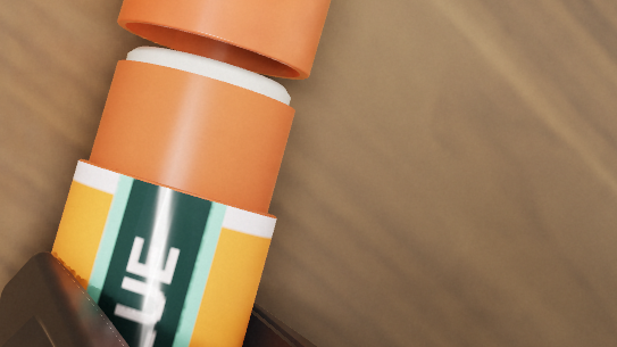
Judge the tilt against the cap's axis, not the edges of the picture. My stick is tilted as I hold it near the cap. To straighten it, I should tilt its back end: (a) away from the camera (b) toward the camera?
a

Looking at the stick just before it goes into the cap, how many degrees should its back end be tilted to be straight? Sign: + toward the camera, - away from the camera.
-2°

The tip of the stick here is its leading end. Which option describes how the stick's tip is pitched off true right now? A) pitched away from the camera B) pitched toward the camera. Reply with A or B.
A
